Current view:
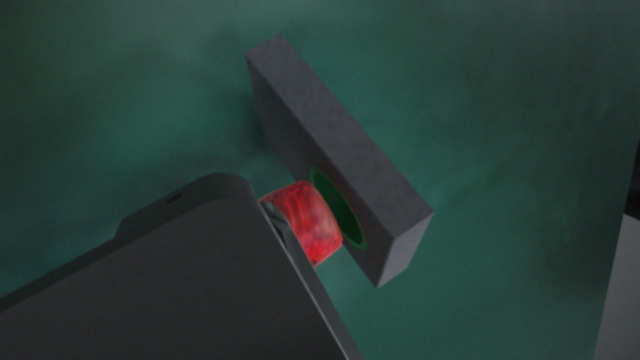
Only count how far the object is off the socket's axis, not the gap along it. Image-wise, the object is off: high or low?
High

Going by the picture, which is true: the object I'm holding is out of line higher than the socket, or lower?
higher

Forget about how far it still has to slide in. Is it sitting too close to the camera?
Yes

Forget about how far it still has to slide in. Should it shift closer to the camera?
No

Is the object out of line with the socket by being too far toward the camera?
Yes

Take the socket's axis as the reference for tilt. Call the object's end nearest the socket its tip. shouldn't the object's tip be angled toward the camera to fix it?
no

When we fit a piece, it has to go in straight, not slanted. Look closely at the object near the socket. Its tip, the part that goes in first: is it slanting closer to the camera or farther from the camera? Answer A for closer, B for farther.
A

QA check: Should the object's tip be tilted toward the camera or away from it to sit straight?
The tip should be tilted 4° away from the camera.

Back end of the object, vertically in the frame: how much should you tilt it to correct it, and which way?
3°, down

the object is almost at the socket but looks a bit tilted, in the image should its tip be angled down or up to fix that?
its tip should be angled up.

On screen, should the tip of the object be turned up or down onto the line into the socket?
up
